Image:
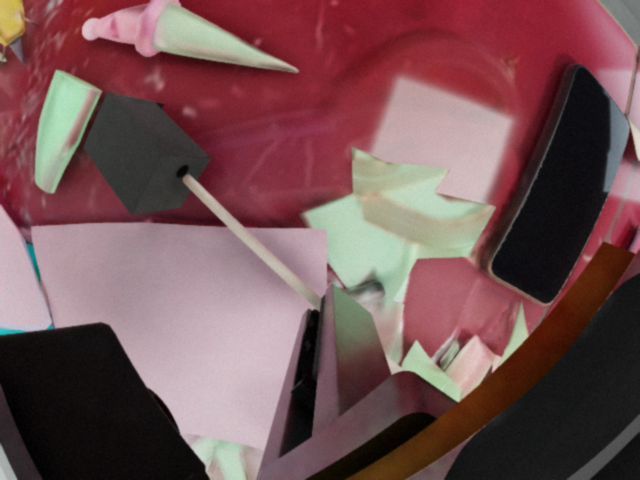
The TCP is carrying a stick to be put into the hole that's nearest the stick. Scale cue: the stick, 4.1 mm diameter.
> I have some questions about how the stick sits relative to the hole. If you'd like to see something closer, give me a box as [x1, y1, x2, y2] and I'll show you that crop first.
[150, 160, 250, 260]
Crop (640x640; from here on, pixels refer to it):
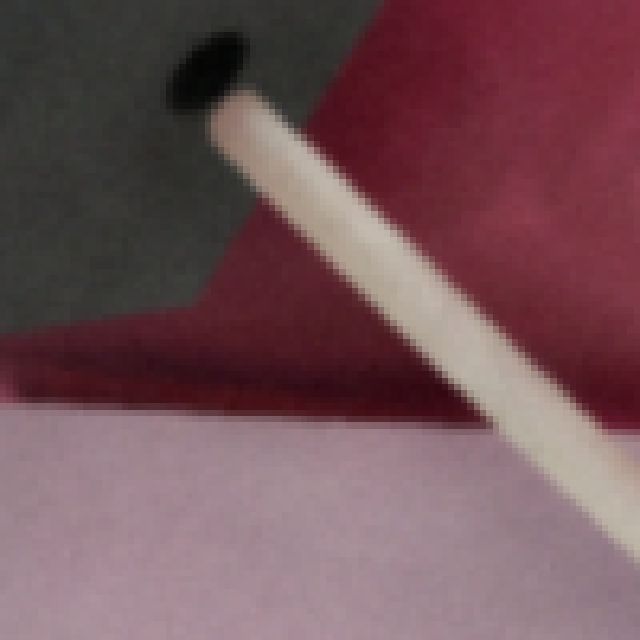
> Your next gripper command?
It's lined up and straight, so slide it straight in.
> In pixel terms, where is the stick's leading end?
[230, 113]
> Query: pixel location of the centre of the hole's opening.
[207, 73]
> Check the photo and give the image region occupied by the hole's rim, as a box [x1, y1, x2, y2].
[167, 32, 247, 113]
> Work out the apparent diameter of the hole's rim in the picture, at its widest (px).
101 px
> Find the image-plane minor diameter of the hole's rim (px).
51 px
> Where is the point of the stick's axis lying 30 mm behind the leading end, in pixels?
[536, 415]
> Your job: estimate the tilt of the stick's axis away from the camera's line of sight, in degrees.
59.3 deg
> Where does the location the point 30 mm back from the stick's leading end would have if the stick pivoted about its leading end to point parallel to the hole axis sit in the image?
[529, 425]
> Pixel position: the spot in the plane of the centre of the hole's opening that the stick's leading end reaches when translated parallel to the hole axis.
[201, 82]
